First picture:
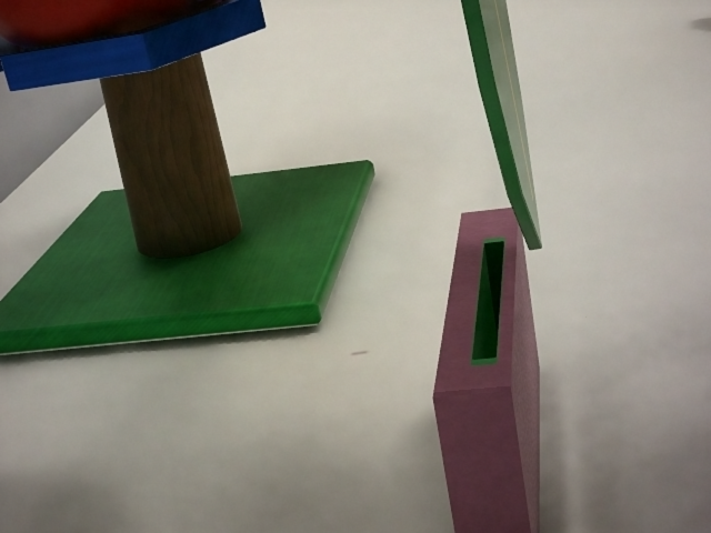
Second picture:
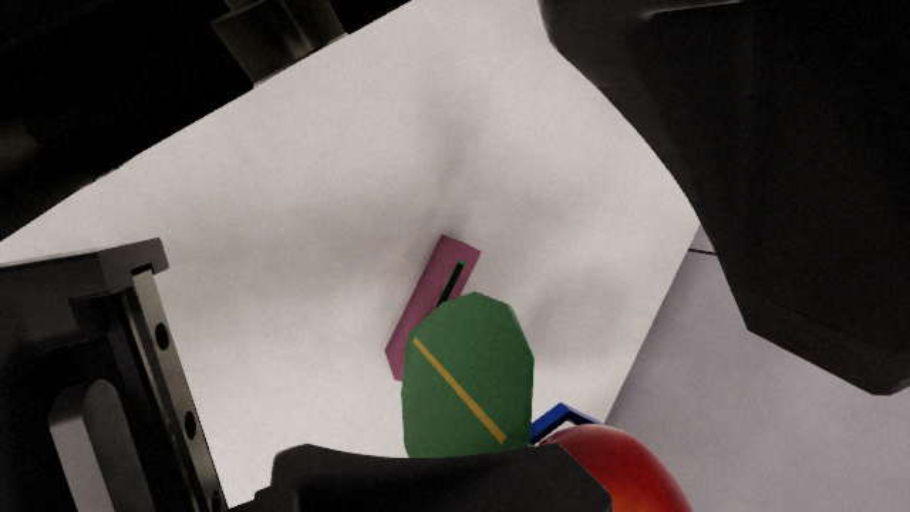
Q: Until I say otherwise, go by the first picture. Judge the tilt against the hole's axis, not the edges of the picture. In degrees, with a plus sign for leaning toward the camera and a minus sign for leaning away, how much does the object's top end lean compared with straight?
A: +4°
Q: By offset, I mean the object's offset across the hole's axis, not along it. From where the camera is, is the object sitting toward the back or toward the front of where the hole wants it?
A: back
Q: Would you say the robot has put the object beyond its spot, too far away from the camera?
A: Yes
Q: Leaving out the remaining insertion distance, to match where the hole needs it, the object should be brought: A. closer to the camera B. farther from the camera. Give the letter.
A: A
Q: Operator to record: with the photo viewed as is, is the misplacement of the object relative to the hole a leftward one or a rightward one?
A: Rightward
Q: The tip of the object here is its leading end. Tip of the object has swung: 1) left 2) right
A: 2
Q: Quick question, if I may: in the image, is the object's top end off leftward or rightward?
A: It is off 4° leftward.
